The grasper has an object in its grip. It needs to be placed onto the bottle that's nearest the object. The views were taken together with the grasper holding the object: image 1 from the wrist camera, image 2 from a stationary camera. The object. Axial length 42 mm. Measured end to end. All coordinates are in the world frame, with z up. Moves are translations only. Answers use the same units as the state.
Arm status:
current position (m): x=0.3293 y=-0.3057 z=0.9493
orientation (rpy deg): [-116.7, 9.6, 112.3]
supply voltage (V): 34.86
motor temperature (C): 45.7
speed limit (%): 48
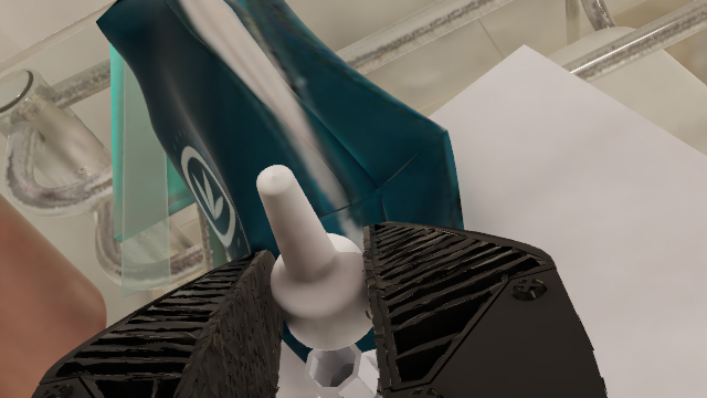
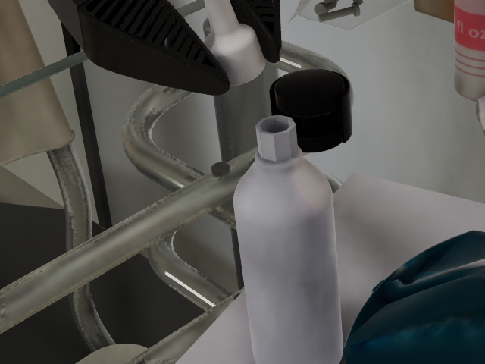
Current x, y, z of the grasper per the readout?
x=0.3293 y=-0.3057 z=0.9493
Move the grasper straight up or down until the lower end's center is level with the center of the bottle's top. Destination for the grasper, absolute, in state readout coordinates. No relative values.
x=0.3293 y=-0.3057 z=0.9245
